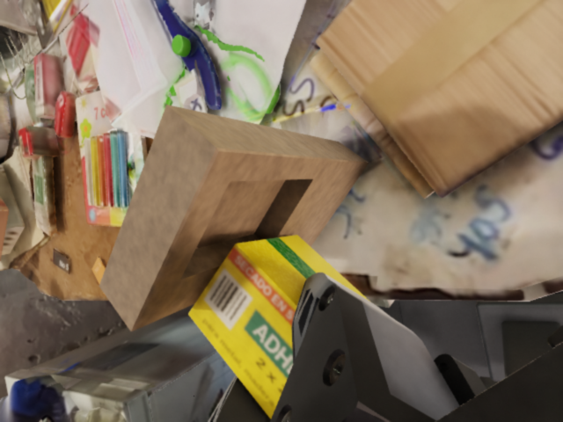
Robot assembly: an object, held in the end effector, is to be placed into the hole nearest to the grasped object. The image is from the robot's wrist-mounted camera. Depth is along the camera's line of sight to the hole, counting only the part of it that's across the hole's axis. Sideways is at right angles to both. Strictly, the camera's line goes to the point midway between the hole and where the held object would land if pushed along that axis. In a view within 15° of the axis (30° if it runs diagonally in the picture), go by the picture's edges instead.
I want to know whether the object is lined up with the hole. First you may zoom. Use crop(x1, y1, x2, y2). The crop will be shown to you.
crop(90, 110, 340, 360)
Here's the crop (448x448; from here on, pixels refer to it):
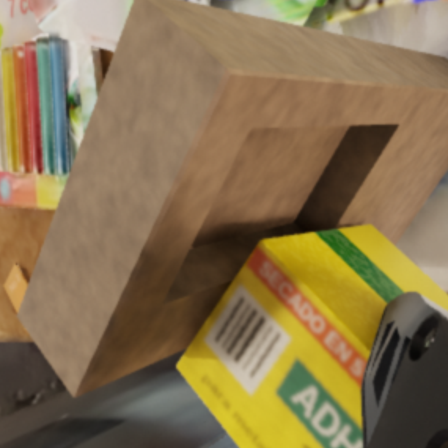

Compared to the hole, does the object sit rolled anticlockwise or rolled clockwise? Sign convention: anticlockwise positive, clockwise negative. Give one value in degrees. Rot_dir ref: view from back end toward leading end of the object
-7

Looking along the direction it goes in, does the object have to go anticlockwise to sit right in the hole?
Yes

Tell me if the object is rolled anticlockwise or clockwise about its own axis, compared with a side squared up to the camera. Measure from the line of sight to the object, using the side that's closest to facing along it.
Anticlockwise

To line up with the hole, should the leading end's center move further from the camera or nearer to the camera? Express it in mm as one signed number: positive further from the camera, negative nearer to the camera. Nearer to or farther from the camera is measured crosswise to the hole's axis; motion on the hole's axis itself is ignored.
-30.2

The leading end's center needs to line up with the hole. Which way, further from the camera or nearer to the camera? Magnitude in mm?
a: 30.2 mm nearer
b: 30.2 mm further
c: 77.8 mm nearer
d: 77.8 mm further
a

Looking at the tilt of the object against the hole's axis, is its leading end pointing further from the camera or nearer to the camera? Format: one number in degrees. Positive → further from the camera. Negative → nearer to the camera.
1
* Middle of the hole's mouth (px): (294, 203)
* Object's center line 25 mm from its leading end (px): (345, 351)
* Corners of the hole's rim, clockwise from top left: (250, 128), (400, 123), (321, 249), (161, 304)
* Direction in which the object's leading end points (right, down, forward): [-0.70, -0.60, 0.38]
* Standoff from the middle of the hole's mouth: 1.0 mm
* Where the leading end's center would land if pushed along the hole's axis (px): (279, 282)
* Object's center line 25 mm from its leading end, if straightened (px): (345, 351)
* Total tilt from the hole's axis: 1 deg
